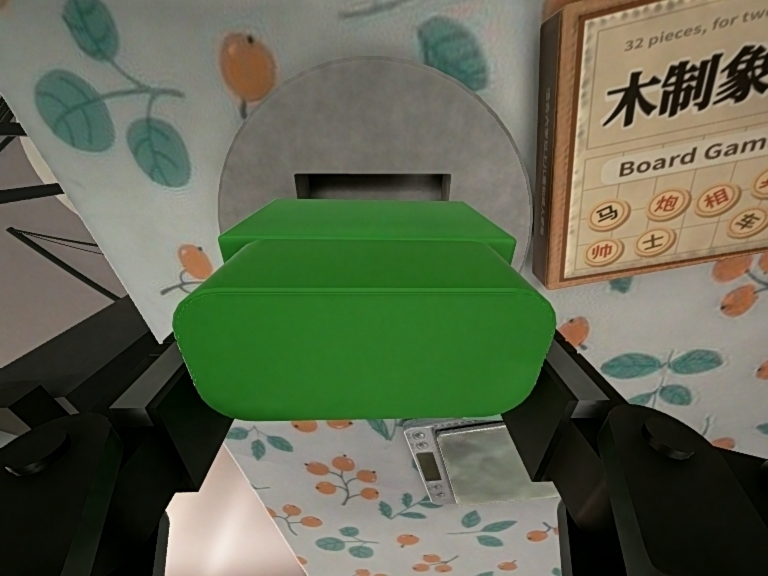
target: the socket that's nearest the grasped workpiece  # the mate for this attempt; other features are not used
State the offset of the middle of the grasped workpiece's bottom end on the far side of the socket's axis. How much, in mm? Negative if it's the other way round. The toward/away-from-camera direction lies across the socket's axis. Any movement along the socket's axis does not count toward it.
3.6

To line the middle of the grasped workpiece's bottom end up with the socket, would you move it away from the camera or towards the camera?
towards

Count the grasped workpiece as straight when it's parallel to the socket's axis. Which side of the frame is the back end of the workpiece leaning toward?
Right

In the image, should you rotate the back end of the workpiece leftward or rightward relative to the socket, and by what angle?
Leftward, 4°

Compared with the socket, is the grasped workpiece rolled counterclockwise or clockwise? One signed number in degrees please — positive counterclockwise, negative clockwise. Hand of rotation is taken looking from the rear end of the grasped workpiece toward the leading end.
-1
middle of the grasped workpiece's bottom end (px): (370, 285)
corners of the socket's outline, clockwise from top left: (293, 173), (451, 173), (437, 310), (312, 308)
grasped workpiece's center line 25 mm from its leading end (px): (370, 324)
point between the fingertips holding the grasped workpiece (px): (370, 327)
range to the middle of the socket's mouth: 13.2 cm
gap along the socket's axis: 29.6 mm
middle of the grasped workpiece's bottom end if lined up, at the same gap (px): (368, 276)
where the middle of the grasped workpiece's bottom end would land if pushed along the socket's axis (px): (375, 256)
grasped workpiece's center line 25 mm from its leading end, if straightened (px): (365, 323)
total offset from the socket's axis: 3.8 mm
